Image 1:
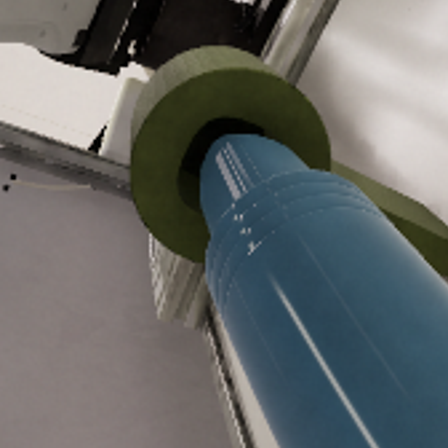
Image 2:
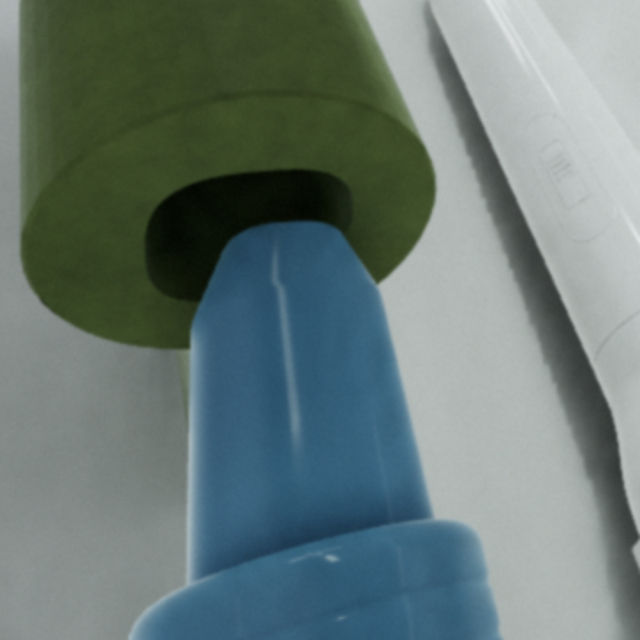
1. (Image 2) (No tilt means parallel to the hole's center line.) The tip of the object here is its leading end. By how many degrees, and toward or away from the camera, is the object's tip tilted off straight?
8.4 degrees, toward the camera.

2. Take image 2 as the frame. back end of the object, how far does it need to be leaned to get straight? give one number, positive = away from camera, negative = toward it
-8.4°

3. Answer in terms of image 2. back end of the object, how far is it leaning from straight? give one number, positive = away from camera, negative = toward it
+8.4°

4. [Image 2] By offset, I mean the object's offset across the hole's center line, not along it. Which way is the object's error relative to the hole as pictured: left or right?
Right

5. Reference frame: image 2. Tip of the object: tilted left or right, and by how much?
Right by 7.0°

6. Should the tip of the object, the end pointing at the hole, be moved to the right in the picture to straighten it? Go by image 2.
No
